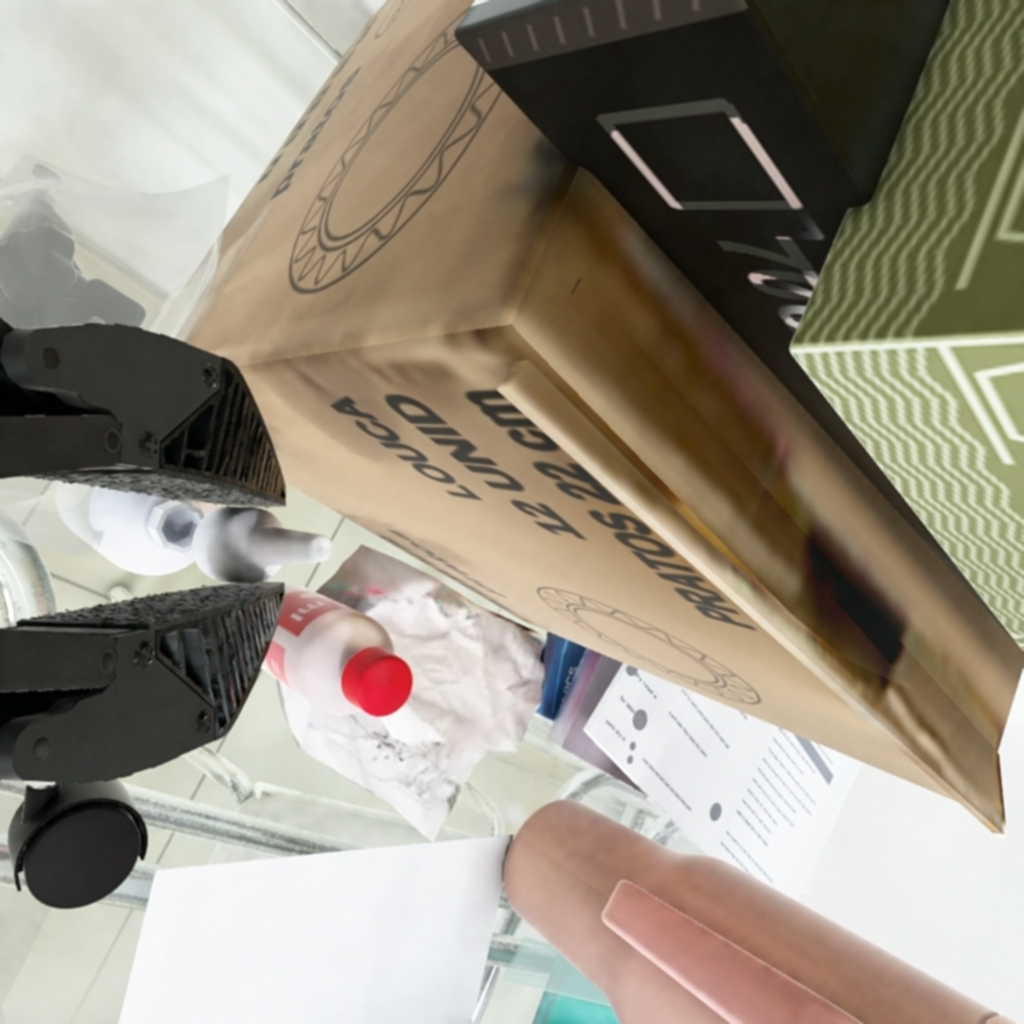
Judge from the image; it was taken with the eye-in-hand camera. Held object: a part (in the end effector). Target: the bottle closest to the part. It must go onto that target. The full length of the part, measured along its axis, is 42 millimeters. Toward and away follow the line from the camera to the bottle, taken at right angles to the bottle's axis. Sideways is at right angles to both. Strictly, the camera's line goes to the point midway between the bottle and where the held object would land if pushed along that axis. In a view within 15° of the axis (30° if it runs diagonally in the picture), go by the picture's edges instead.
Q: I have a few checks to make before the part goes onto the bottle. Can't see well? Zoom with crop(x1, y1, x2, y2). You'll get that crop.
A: crop(70, 370, 360, 660)
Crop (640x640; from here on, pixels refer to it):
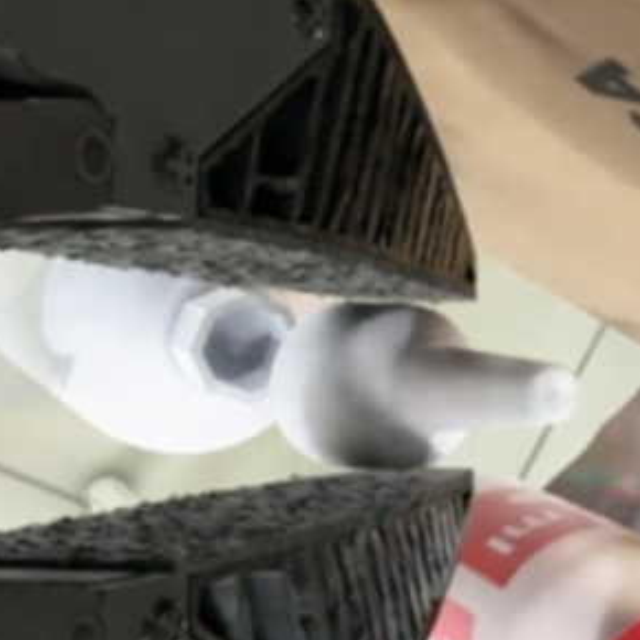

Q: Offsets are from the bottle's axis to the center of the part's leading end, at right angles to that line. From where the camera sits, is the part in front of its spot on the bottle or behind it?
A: behind

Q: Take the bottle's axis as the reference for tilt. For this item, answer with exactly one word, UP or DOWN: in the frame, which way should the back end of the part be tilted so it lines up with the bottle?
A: DOWN

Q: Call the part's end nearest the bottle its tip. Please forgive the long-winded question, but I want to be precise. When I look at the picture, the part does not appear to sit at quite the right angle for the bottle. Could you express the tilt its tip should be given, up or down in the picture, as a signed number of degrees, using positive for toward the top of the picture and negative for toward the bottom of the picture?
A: +10°

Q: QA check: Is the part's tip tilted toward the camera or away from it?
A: The tip is tilted 7° toward the camera.

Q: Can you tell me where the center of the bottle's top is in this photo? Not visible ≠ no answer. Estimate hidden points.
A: [249, 349]

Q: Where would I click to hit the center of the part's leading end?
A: [347, 384]

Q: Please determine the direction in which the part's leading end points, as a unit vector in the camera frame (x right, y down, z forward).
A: [-0.75, 0.01, 0.66]

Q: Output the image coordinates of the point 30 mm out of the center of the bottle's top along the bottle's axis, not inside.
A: [317, 378]

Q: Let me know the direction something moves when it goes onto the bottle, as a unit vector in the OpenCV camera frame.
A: [-0.61, -0.10, 0.79]

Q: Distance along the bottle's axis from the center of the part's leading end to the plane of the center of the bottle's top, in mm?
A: 33.9 mm

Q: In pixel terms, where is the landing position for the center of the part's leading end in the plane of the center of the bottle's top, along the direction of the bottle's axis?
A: [267, 350]

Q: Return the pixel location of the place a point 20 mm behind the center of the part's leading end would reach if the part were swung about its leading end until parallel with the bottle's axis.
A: [405, 409]
